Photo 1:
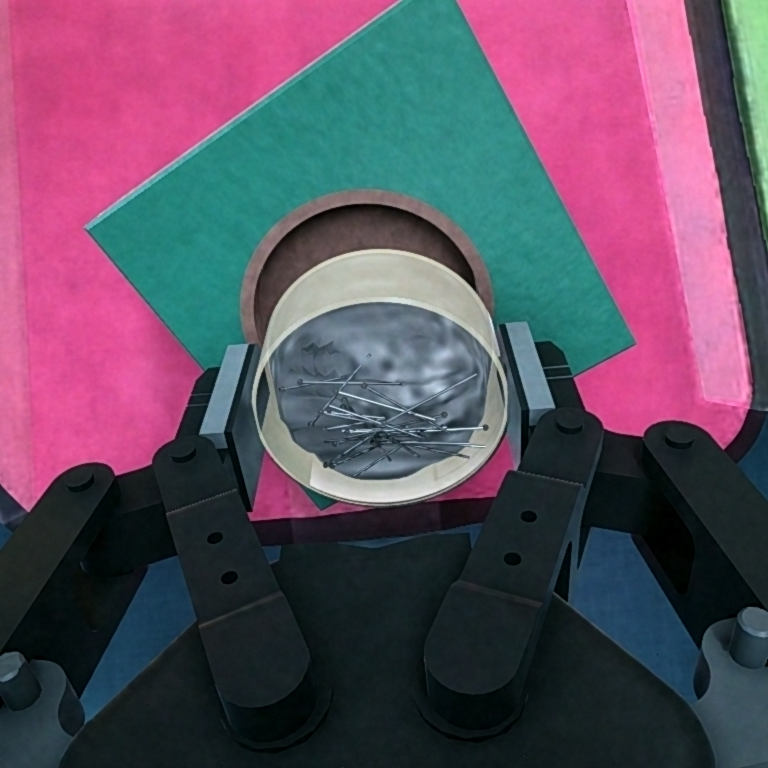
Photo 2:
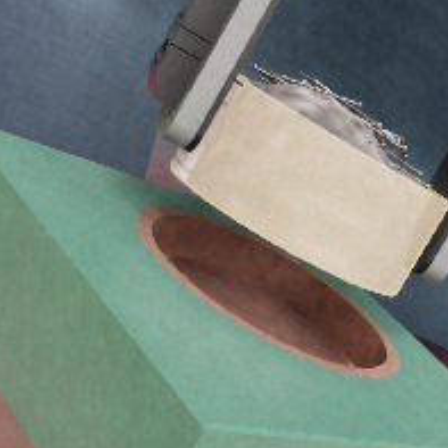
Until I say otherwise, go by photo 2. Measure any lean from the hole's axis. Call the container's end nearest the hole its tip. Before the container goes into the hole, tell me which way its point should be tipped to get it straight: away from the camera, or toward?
Away
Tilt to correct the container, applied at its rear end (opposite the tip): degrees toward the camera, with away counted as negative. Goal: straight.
6°
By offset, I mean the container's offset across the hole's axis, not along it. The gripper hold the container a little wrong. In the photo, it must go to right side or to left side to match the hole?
Right side
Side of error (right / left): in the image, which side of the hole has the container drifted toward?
Left
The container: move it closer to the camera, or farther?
Closer
